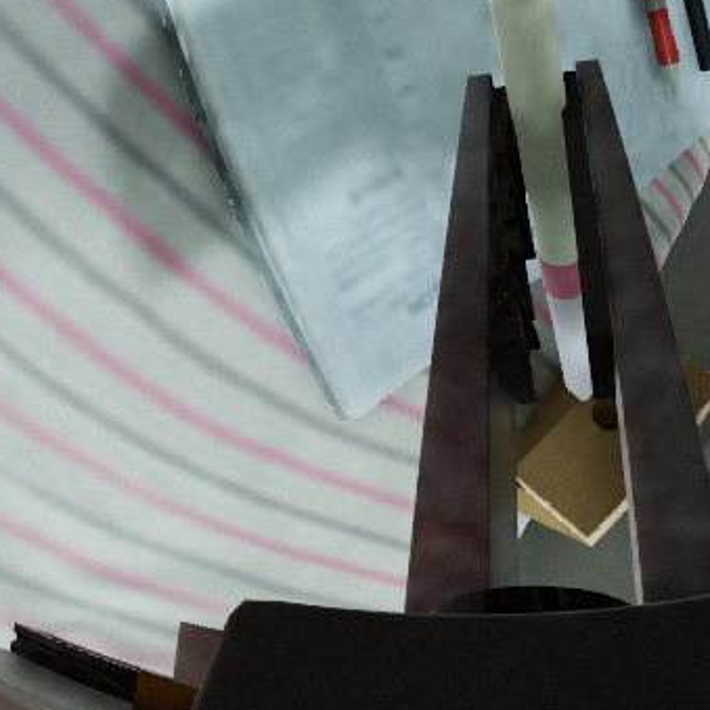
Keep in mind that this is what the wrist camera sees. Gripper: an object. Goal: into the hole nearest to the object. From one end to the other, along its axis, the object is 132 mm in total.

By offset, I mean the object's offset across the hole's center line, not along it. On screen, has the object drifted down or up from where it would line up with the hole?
Up

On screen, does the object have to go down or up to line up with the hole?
Down

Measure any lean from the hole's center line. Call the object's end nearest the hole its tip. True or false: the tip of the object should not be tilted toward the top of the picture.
False

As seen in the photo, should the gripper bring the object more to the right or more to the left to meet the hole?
It should bring it more to the right.
